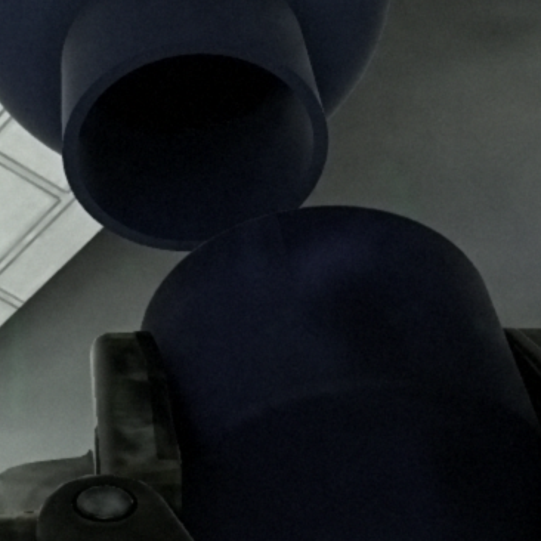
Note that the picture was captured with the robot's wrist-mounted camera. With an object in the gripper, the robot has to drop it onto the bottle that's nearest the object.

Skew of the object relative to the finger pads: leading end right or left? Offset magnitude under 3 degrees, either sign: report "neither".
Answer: neither

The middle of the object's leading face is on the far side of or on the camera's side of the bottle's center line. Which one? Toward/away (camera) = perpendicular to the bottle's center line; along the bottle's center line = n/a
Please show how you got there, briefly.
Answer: Leading end at (312, 333), bottle at (194, 152)
Gap along the axis ≈ 29.0 mm
Pushed straight on, it lands at (279, 183)
Its miss has a component of 44.6 px away from the camera
Scale that way ≈ 5.62 px/mm
Offset = 44.6 / 5.62 = 7.9 mm
Answer: Far side

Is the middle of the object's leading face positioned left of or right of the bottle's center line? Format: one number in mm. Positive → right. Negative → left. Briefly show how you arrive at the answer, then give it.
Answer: Leading end at (312, 333), bottle at (194, 152)
Gap along the axis ≈ 29.0 mm
Pushed straight on, it lands at (279, 183)
Its miss has a component of 78.3 px right
Scale that way ≈ 7.28 px/mm
Offset = 78.3 / 7.28 = 10.8 mm
Answer: 10.8
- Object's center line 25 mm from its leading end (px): (351, 503)
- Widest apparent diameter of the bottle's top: 266 px
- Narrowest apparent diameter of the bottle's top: 207 px
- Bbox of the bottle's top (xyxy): [63, 42, 327, 250]
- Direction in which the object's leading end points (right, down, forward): [0.01, -0.56, 0.83]
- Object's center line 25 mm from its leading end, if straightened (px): (348, 502)
